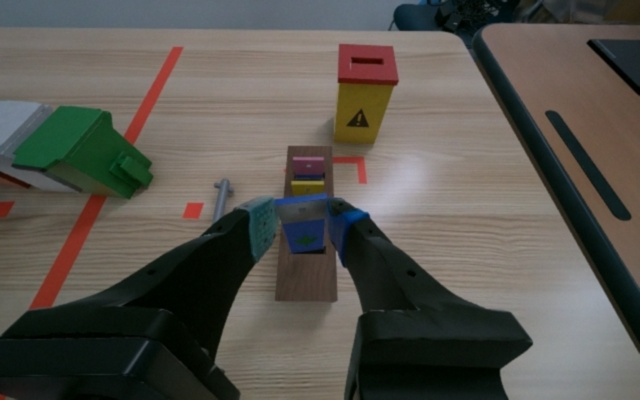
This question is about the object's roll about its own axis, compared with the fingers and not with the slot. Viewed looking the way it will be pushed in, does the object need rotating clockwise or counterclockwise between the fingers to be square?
clockwise
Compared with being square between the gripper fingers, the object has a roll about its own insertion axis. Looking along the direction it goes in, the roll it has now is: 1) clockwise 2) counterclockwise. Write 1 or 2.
2
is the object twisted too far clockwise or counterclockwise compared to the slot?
counterclockwise
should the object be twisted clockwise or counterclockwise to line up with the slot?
clockwise
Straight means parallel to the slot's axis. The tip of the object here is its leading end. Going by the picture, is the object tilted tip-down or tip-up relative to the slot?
tip-down
